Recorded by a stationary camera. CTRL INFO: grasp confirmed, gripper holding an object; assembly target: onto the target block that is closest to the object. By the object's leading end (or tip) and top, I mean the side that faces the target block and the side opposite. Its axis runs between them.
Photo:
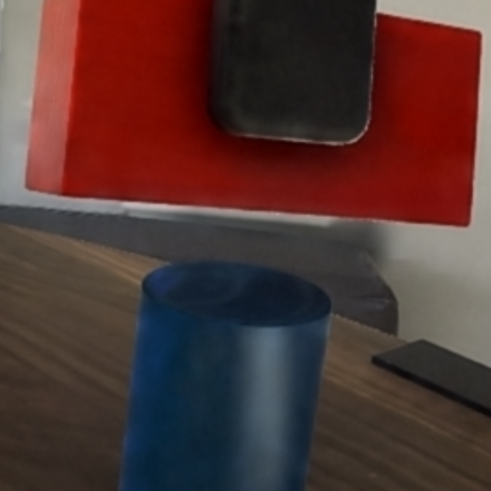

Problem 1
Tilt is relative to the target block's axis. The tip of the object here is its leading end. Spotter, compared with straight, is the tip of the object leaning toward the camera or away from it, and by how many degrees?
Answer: Toward the camera, 13.1°
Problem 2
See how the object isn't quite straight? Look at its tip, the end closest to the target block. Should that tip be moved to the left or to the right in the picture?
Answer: Left
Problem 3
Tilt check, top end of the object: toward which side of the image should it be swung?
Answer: Right
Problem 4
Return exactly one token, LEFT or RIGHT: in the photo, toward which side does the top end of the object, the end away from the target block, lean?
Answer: LEFT
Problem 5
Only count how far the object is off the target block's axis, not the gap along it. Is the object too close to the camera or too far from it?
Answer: Too close
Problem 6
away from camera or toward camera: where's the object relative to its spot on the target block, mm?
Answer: toward camera, 4 mm
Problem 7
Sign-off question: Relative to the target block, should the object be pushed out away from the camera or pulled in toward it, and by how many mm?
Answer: Out away from the camera, 4 mm
